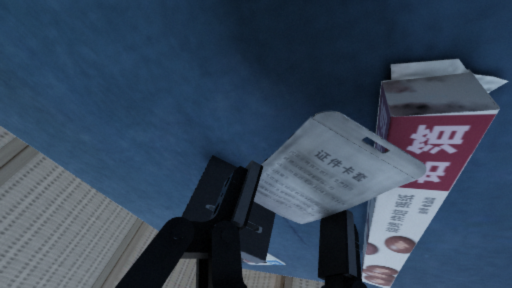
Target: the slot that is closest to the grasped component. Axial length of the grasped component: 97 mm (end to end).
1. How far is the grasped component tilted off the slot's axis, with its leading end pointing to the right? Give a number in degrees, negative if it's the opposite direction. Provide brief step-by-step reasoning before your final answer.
Leading end at (269, 208)
50 mm back along its center line: (311, 182)
If it were straight, that would be at (311, 181)
The difference has a component of 0.4 px to the left
At about 1.52 px/mm, that's 0.4 / 1.52 = 0.3 mm
Its rear end leans asin(0.3 / 50) = 0° that way
=> 0
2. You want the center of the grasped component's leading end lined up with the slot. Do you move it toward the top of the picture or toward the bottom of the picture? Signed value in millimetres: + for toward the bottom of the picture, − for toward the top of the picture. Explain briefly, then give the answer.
Leading end at (269, 208), slot at (234, 218)
Gap along the axis ≈ 87.7 mm
Pushed straight in, it lands at (229, 235)
Its miss has a component of 17.2 px toward the bottom of the picture
Scale that way ≈ 0.99 px/mm
Offset = 17.2 / 0.99 = 17.4 mm
=> -17.4
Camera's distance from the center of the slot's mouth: 25.2 cm
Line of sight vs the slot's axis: 25 degrees
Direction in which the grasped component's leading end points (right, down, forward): [-0.42, 0.51, 0.76]
